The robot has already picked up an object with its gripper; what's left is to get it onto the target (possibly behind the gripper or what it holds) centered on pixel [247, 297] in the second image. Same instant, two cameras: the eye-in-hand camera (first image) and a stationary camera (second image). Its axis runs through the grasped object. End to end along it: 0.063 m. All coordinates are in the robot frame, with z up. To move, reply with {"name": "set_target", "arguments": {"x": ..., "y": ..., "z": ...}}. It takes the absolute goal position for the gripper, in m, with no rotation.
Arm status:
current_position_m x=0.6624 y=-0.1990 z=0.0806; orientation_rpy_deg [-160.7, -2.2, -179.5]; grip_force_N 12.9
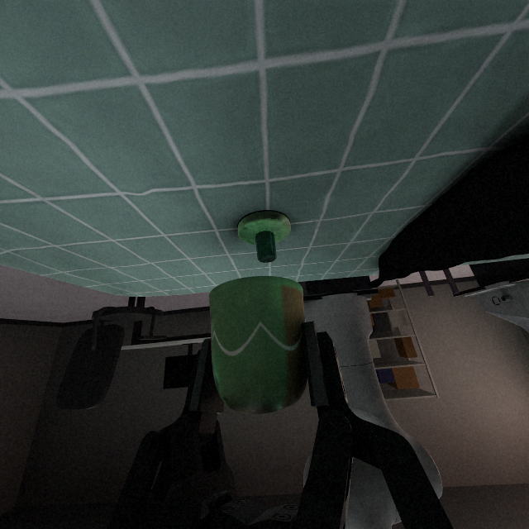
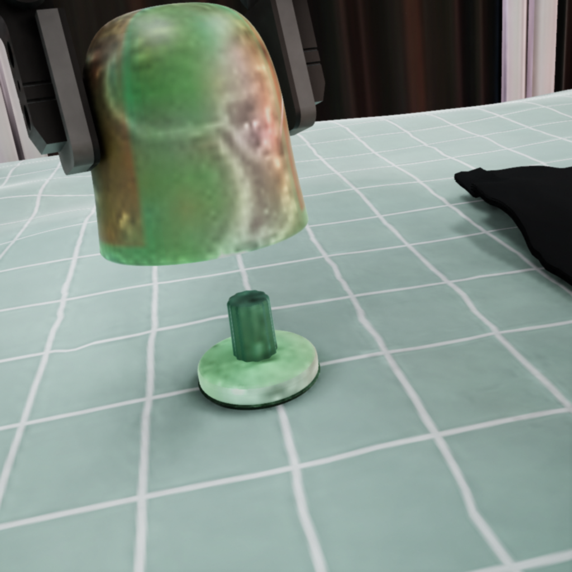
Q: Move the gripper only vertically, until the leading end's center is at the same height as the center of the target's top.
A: {"name": "set_target", "arguments": {"x": 0.6624, "y": -0.1990, "z": 0.0581}}
